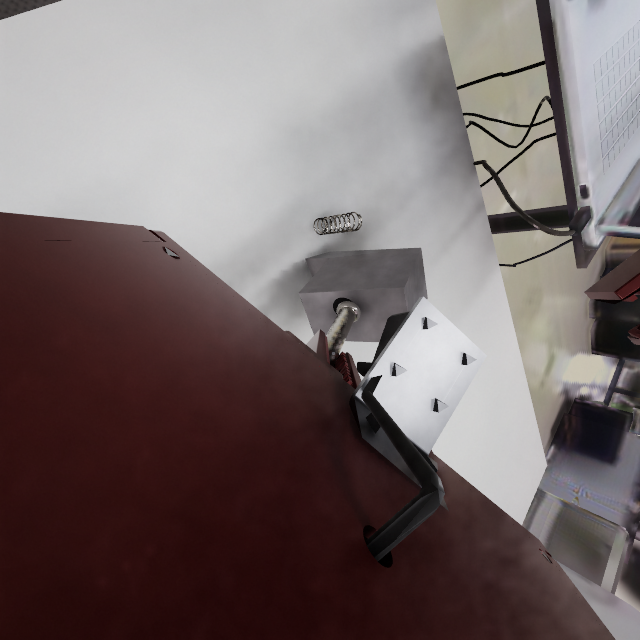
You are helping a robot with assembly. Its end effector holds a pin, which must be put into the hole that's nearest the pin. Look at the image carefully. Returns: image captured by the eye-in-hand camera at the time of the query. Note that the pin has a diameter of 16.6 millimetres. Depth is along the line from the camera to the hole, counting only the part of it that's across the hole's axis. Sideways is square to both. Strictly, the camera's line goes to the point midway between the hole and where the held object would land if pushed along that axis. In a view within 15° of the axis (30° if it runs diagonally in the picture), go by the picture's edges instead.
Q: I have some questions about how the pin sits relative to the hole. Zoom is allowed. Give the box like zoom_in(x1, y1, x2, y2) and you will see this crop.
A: zoom_in(290, 270, 390, 370)
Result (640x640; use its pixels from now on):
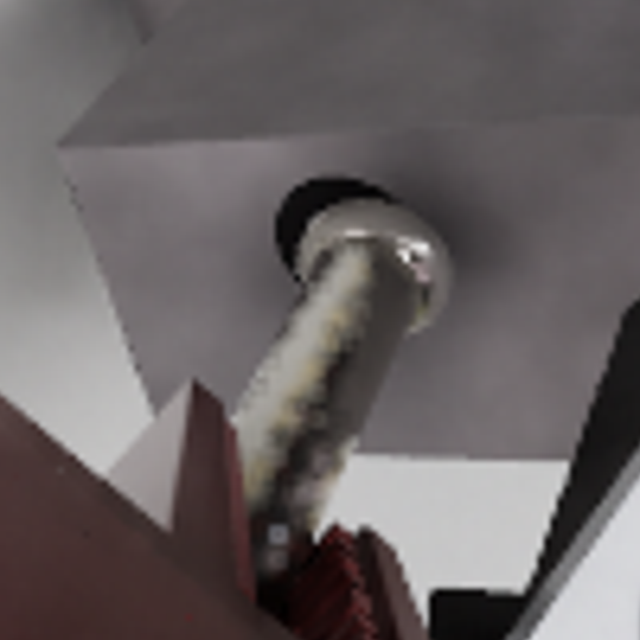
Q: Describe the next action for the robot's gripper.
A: Tilt the pin's back end 4° left, pivoting on its leading end. Shift the pin 3 mm left and 3 mm away from the camera. Then guide it straight in.
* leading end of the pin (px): (378, 260)
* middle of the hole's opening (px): (350, 246)
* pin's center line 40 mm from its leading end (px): (257, 509)
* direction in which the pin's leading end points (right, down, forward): [0.35, -0.60, 0.72]
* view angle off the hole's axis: 40°
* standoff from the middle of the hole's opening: 3 mm
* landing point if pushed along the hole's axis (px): (388, 244)
